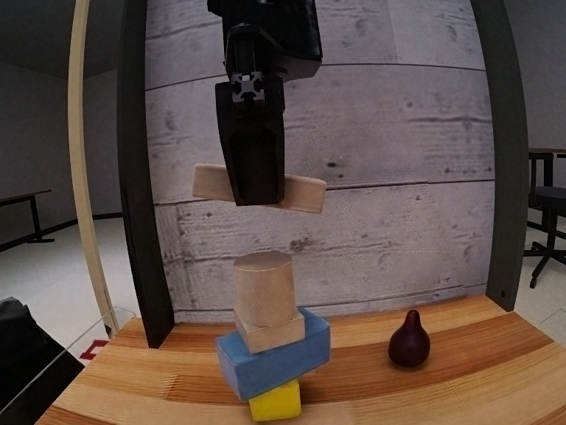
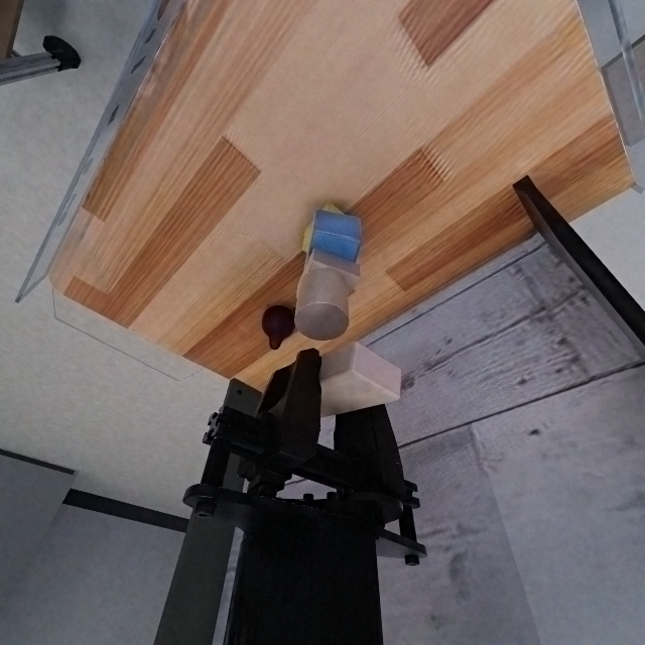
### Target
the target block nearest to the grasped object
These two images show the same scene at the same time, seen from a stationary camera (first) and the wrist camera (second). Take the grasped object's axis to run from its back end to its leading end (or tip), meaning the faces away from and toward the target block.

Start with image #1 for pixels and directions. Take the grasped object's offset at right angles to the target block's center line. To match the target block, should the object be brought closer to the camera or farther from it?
Closer

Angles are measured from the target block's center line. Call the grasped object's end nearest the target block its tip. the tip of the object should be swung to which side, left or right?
right
